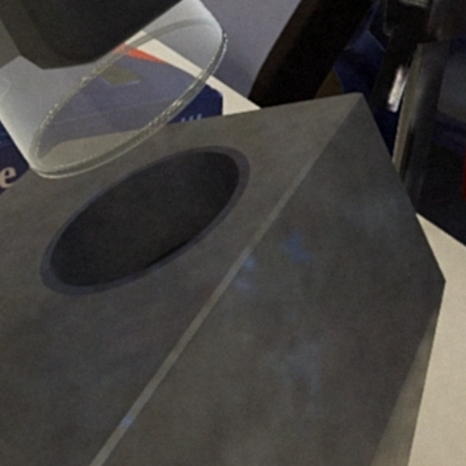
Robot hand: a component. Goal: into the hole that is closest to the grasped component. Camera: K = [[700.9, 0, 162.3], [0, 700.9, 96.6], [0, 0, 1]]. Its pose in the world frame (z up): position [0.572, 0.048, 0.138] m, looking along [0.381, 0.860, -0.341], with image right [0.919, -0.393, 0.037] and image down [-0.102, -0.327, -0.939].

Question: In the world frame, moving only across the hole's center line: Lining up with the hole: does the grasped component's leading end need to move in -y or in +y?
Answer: +y
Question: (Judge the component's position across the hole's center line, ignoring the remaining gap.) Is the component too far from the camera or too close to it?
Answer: Too close to the camera, by 12 mm.
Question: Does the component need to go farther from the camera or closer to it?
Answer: Farther from the camera, by 12 mm.
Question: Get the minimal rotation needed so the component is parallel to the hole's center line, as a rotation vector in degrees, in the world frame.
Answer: [-3, 8, -3]
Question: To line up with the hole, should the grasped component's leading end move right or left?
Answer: Left
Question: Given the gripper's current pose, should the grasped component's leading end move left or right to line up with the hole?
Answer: Left
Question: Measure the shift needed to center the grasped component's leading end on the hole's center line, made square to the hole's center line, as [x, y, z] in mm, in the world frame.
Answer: [-2.2, 12.7, -4.2]
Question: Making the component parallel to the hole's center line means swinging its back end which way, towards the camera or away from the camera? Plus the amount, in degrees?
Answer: 5° away
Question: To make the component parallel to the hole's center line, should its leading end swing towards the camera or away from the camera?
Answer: Towards
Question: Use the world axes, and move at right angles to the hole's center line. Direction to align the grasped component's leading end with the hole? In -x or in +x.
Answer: -x
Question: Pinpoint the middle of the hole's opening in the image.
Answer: [142, 212]
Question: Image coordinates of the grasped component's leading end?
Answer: [126, 95]
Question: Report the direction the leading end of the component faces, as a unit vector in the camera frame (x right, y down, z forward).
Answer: [0.54, 0.75, 0.38]
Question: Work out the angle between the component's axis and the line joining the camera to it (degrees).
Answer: 70
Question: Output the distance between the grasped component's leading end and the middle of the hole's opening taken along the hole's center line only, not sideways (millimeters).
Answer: 19
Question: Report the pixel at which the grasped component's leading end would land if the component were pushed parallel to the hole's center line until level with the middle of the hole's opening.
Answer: [200, 228]
